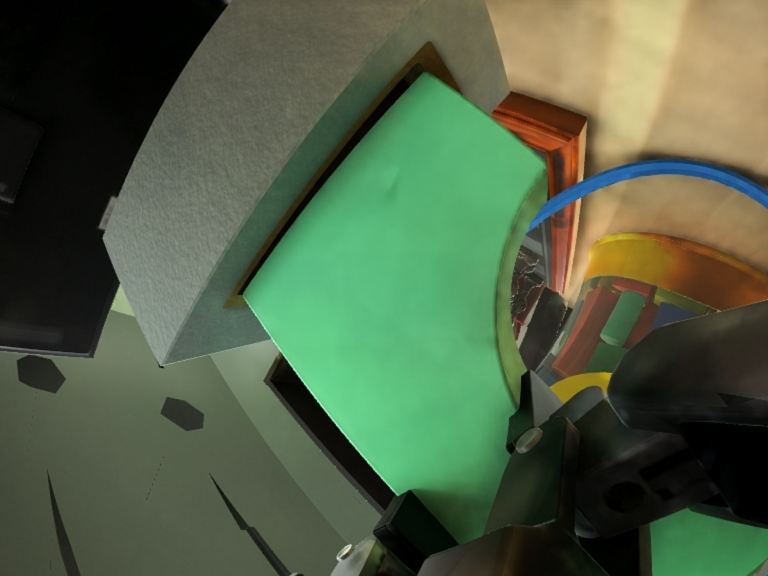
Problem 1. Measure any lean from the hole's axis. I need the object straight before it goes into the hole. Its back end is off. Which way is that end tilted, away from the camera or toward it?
Toward the camera.
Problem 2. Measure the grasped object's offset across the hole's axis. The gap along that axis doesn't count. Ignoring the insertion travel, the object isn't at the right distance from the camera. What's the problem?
It's too close to the camera.
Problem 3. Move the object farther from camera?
Yes
